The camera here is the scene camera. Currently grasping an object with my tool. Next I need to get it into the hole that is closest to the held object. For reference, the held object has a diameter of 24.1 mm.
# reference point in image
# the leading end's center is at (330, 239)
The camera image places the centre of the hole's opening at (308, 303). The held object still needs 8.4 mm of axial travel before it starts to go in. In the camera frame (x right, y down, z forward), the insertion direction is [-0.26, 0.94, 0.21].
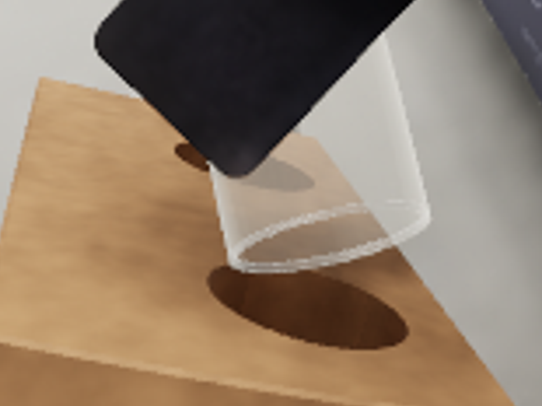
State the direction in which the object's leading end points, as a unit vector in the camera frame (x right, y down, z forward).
[0.22, 0.96, 0.15]

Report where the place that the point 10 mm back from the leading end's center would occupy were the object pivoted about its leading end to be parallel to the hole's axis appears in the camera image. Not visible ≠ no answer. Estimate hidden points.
(353, 158)

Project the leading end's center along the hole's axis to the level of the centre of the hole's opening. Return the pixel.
(311, 303)

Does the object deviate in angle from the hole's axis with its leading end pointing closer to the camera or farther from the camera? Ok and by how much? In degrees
closer, 1 degree

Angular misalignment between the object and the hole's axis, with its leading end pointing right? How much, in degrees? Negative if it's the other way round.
28

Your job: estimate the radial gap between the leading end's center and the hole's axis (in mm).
0.4 mm

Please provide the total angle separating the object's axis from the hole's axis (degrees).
28 degrees
